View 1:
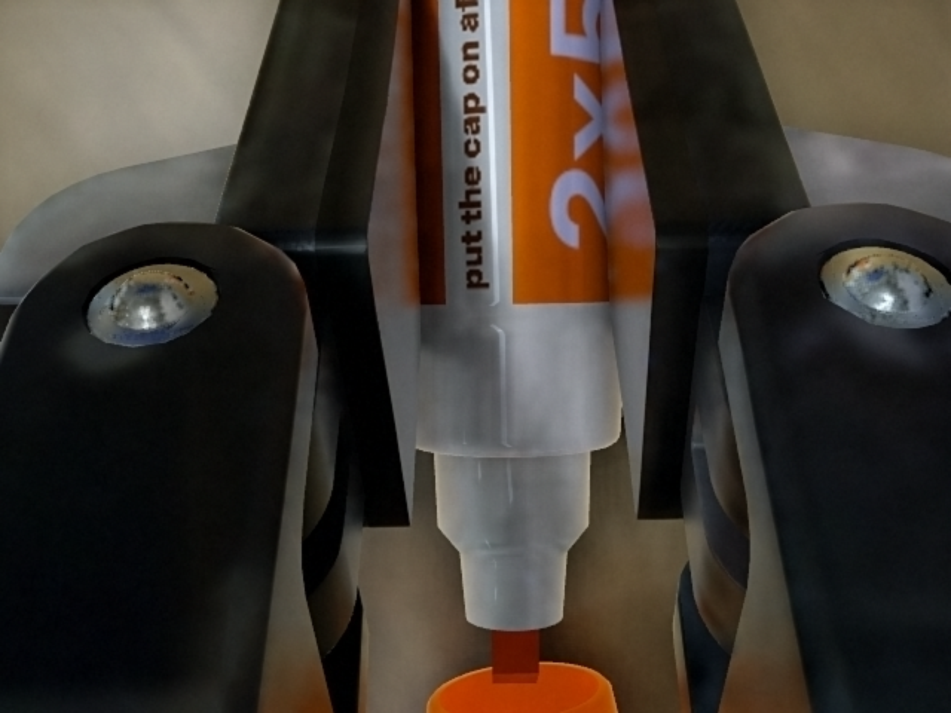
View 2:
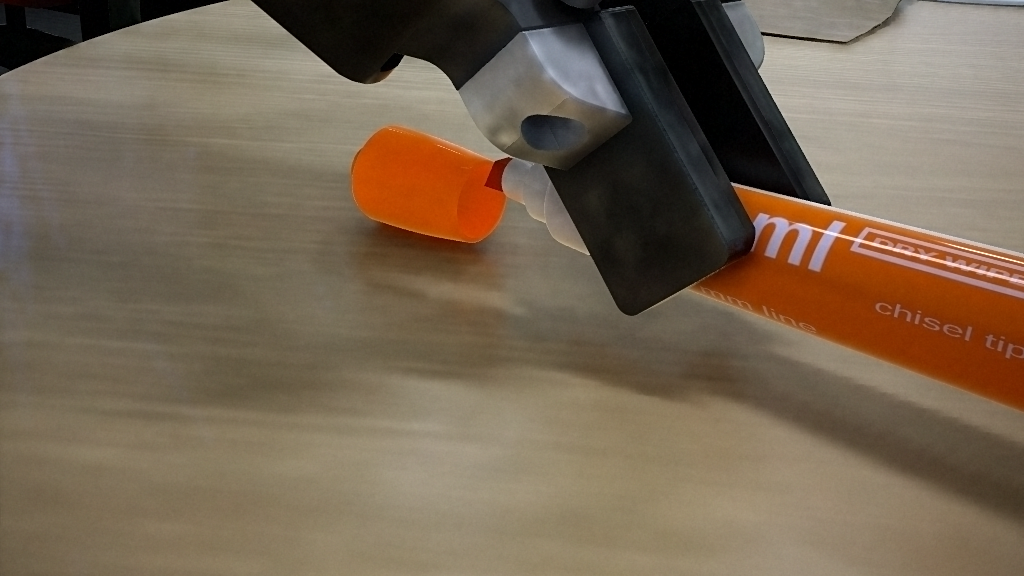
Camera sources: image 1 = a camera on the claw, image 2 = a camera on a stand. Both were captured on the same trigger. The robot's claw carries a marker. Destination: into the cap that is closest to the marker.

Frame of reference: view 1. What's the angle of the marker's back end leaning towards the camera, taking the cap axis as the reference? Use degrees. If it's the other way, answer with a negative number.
+1
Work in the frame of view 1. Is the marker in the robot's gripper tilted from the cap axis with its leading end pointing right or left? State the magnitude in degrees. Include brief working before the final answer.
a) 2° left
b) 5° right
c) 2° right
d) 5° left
Leading end at (515, 690)
50 mm back along its center line: (506, 21)
If it were straight, that would be at (447, 28)
The difference has a component of 58.9 px right
At about 13.58 px/mm, that's 58.9 / 13.58 = 4.3 mm
Its back end leans asin(4.3 / 50) = 5° that way, so its leading end points left
Answer: d
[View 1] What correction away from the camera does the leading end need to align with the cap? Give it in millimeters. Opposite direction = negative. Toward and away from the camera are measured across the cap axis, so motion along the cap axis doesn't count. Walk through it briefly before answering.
View 1: leading end at (515, 690), cap at (518, 691)
View 2: leading end at (491, 175), cap at (481, 202)
Let g be the gap along the axis, d the offset away from view 1's camera, and s the offset to the right in view 1
s ≈ -0.3 mm
In view 1 it looks 0.1 mm out along the axis: 0.95 g + 0.33 d = 0.1
In view 2 it looks -4.9 mm across the axis (down is positive): 0.9 d + 0.43 s = -4.9
Solving: g = 1.9 mm, d = -5.3 mm
Answer: +5.3
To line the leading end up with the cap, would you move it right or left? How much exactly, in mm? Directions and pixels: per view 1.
0.3 mm right
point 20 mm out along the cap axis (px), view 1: (493, 445)
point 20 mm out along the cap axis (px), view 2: (573, 230)
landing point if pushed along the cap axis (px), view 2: (482, 173)
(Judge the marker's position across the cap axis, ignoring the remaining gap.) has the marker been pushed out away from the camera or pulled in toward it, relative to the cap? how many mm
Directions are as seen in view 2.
pulled in toward the camera, 1.9 mm
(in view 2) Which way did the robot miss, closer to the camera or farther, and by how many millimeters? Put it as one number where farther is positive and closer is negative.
-1.9 mm
